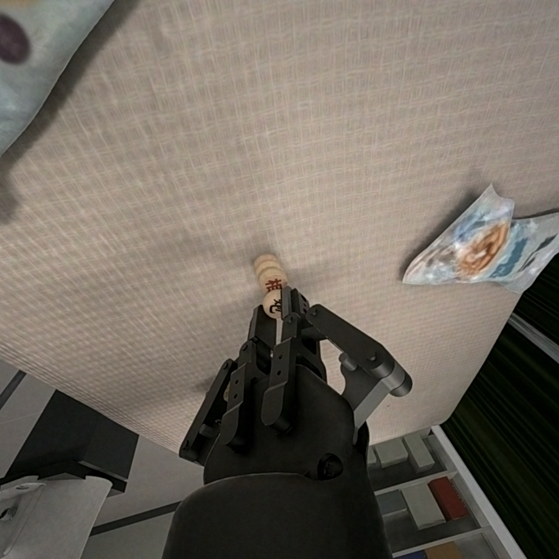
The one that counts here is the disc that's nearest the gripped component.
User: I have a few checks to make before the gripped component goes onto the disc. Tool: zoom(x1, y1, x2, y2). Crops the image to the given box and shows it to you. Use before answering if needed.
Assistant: zoom(230, 230, 330, 330)
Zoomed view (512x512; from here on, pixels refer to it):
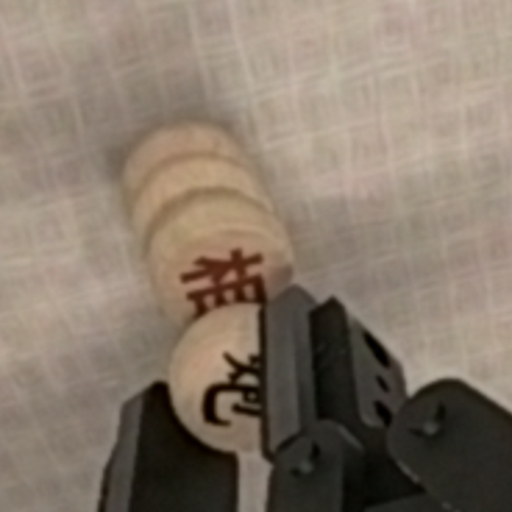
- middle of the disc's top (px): (225, 284)
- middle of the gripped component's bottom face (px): (247, 360)
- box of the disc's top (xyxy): [156, 227, 293, 337]
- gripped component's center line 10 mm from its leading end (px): (243, 394)
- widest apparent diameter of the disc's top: 139 px
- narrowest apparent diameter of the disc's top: 106 px
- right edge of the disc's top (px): (293, 267)
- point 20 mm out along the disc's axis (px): (246, 365)
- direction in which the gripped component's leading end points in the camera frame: [0.07, -0.47, 0.88]
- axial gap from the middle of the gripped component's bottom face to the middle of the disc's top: 7 mm
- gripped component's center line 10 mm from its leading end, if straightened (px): (258, 402)
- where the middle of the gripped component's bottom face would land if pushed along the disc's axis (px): (241, 334)
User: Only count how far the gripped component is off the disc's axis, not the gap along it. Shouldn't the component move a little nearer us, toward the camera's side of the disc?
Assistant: Yes
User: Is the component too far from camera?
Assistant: Yes
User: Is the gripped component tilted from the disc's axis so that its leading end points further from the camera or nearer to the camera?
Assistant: further
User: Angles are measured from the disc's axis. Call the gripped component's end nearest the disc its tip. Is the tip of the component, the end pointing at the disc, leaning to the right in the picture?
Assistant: Yes
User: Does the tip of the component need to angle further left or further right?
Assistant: Further left
